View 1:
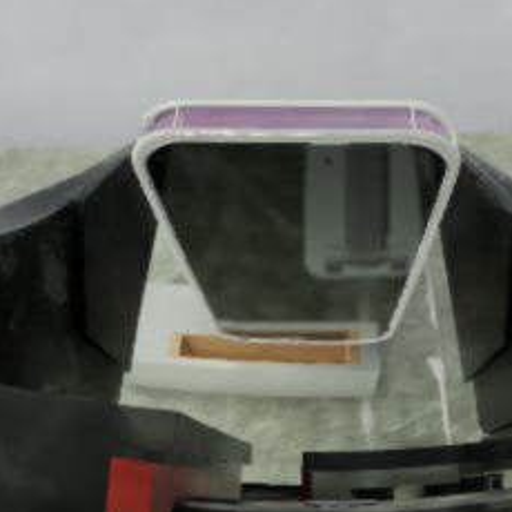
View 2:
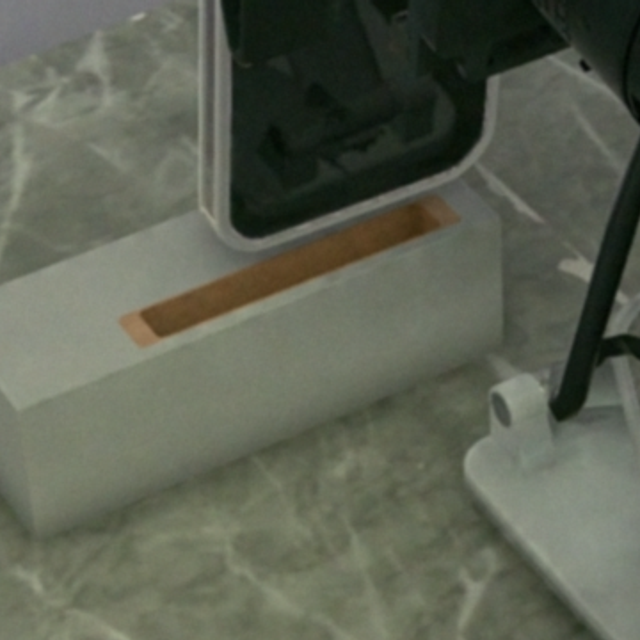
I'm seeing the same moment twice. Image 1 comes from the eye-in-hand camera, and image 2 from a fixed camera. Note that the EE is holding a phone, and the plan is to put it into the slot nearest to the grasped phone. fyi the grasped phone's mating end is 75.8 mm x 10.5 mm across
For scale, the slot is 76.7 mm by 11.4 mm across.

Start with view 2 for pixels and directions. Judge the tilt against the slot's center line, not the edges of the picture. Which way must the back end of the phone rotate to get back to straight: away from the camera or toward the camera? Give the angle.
Away from the camera, 4°
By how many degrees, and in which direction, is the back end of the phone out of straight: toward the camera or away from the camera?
4°, toward the camera
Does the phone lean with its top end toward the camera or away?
toward
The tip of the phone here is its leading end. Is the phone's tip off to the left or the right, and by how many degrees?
The left, 4°
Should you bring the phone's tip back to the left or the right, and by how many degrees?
The right, 4°
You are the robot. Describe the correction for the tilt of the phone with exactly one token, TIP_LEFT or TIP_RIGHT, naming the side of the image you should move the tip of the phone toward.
TIP_RIGHT
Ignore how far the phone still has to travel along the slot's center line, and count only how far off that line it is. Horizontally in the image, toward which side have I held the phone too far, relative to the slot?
The right.
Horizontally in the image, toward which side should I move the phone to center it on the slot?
The left.
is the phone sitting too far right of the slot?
yes
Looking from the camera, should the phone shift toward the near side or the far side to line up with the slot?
Near side
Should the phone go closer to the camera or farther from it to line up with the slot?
Closer
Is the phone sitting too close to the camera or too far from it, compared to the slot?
Too far
